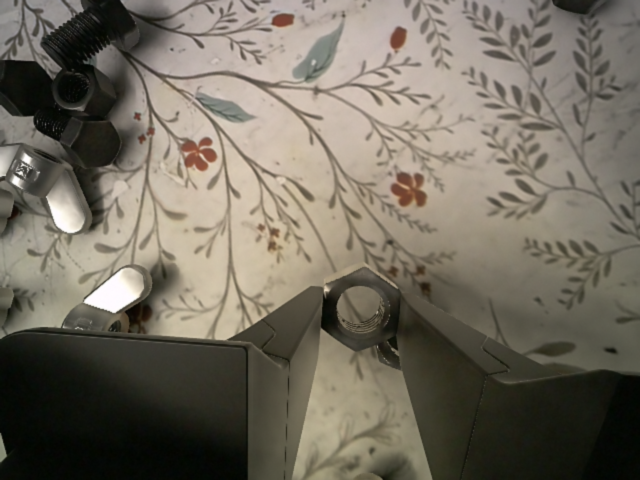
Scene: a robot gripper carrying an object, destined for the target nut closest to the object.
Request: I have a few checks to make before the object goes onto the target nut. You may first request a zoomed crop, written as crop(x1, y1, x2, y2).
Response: crop(240, 170, 510, 440)
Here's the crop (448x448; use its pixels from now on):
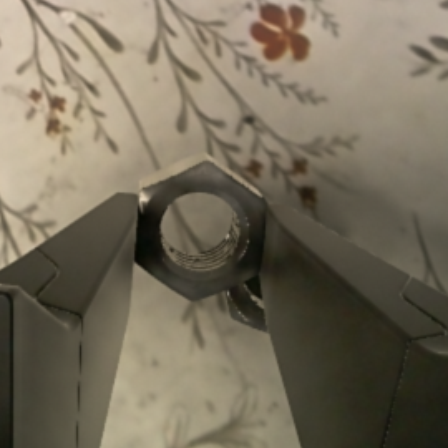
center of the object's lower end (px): (195,215)
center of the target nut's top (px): (278,278)
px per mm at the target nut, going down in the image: 4.9
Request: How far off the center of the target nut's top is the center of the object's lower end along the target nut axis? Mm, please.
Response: Can't tell exactly from nearly end-on: probably 8 to 22 mm. A side view would help.
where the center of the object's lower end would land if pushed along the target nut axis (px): (196,212)
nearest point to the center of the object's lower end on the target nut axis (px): (284,287)
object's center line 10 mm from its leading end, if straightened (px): (193,219)
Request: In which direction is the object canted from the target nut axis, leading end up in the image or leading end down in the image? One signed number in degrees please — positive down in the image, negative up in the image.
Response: -11
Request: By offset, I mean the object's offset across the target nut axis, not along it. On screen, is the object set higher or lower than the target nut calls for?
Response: higher
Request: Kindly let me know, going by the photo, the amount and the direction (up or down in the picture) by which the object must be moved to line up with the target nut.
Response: Down, 13.5 mm
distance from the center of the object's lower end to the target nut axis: 21.7 mm
